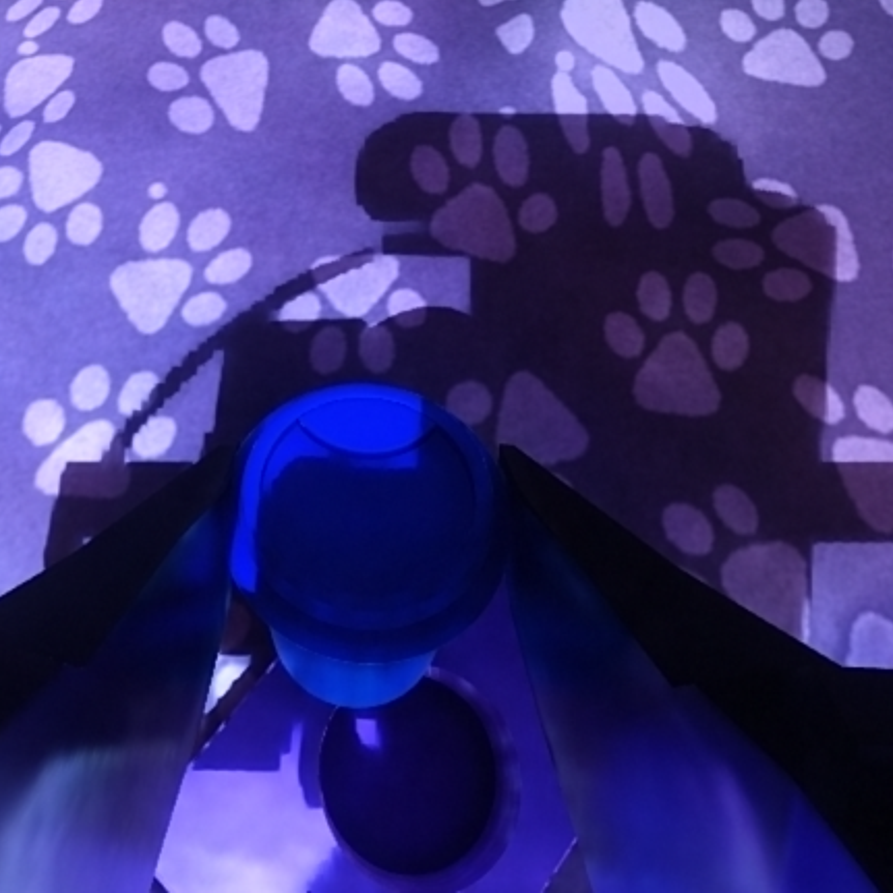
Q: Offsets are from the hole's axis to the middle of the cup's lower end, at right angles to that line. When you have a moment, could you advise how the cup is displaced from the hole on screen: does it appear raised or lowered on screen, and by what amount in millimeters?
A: Raised, 21.9 mm
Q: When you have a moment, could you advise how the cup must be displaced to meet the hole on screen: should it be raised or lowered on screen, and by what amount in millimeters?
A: Lowered, 21.9 mm
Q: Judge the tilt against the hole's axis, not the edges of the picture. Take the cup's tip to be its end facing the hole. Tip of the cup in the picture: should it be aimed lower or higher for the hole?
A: higher
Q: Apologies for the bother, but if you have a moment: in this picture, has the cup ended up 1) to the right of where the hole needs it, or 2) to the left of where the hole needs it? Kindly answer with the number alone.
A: 2
